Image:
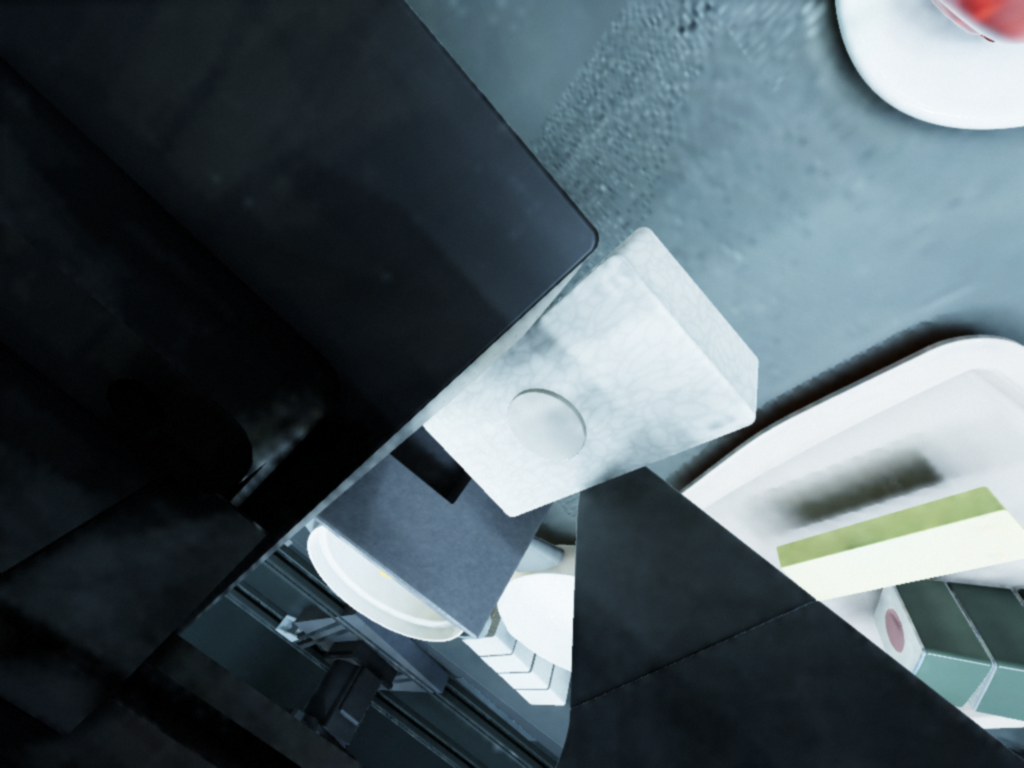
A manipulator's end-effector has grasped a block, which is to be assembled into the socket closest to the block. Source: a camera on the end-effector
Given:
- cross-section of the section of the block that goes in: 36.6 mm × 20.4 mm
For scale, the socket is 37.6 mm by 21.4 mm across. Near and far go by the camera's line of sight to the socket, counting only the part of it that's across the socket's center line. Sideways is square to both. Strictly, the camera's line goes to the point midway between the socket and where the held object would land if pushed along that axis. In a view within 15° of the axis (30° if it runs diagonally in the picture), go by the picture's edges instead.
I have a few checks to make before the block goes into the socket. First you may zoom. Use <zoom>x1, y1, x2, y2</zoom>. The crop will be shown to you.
<zoom>360, 220, 830, 690</zoom>
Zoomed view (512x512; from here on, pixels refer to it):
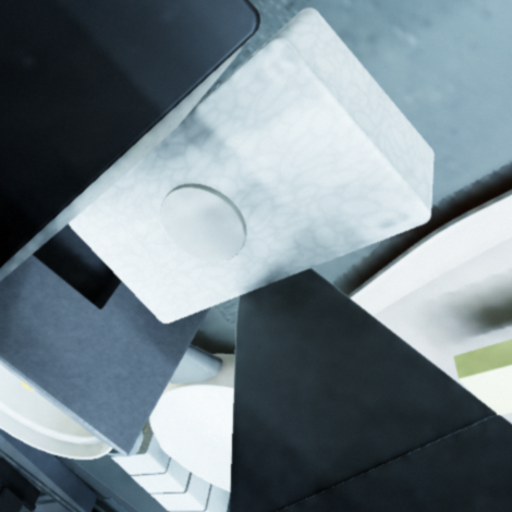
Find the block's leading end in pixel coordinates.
(135, 249)
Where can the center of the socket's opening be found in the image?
(77, 248)
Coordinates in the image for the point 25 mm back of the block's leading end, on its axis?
(192, 213)
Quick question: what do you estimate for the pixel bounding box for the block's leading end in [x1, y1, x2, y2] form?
[65, 180, 195, 326]
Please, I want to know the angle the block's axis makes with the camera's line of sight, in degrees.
38
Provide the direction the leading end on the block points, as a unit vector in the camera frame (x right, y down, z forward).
[-0.58, 0.45, 0.68]
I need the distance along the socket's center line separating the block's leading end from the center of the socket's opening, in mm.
33.4
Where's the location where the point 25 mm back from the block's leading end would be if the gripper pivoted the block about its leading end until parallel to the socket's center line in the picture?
(176, 229)
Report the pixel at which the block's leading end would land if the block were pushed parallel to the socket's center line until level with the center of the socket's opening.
(98, 267)
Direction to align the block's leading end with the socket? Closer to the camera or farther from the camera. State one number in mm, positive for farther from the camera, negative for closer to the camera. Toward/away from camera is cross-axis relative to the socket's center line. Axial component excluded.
-3.2
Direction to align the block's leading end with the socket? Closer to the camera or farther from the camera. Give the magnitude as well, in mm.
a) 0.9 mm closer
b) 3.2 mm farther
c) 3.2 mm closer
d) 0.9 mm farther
c
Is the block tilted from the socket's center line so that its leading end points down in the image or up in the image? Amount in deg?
3 degrees down
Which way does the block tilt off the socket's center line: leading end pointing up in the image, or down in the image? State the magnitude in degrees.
3 degrees down
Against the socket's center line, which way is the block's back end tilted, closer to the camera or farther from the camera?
Farther
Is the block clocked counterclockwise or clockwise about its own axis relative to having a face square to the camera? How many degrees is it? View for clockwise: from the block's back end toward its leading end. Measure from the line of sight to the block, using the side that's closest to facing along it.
15 degrees counterclockwise
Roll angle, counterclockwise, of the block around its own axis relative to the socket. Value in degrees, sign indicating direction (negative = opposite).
-6
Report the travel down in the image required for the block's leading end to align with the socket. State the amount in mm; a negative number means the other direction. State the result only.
-9.1
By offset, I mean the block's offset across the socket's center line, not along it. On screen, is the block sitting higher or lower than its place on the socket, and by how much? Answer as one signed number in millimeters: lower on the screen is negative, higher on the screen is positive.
-9.1 mm
